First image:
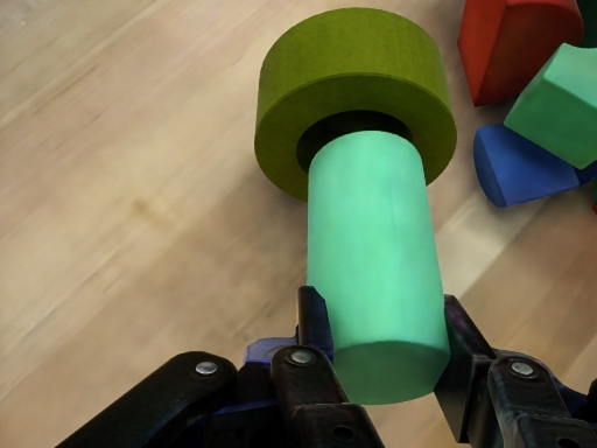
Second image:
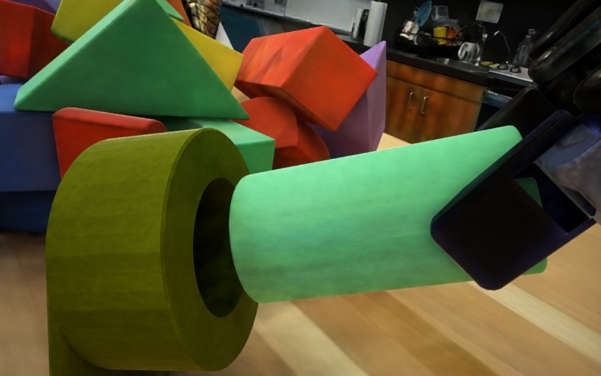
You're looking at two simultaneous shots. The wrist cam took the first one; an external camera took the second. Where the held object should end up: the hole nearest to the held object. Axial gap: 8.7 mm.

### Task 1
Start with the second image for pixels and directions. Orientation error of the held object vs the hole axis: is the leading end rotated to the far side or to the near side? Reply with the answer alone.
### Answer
far side
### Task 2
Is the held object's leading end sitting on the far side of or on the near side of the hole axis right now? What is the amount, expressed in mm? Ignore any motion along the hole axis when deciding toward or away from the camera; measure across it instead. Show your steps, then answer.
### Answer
The second image: leading end at (255, 238), hole at (224, 245)
The first image: leading end at (364, 170), hole at (354, 151)
Let g be the gap along the axis, d the offset away from the second image's camera, and s the offset downward in the second image
s ≈ -1.7 mm
In the second image it looks 9.0 mm out along the axis: 0.92 g + 0.4 d = 9.0
In the first image it looks 3.0 mm across the axis (right is positive): 0.83 d - 0.56 s = 3.0
Solving: g = 8.7 mm, d = 2.5 mm
Answer: 2.5 mm to the far side
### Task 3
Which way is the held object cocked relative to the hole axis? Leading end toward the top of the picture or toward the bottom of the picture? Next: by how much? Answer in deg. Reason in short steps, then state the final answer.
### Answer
Leading end at (255, 238)
50 mm back along its center line: (430, 211)
If it were straight, that would be at (433, 228)
The difference has a component of 17.2 px toward the top of the picture
At about 3.82 px/mm, that's 17.2 / 3.82 = 4.5 mm
Its rear end leans asin(4.5 / 50) = 5° that way, so its leading end points toward the bottom of the picture
Answer: 5 degrees down
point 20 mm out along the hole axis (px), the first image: (356, 198)
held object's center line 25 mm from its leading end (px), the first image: (369, 228)
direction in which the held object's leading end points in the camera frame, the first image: [0.02, -0.76, 0.65]
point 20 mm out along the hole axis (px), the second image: (290, 242)
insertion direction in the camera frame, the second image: [-0.96, 0.07, 0.25]
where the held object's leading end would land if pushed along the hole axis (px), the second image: (227, 239)
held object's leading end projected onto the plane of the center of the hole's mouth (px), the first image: (363, 150)
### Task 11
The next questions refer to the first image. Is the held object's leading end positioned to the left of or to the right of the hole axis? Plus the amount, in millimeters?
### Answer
3.0 mm right
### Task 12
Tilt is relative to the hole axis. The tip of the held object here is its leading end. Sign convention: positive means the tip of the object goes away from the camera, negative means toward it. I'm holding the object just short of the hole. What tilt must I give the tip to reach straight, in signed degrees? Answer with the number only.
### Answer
-6
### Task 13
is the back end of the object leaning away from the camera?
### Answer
no
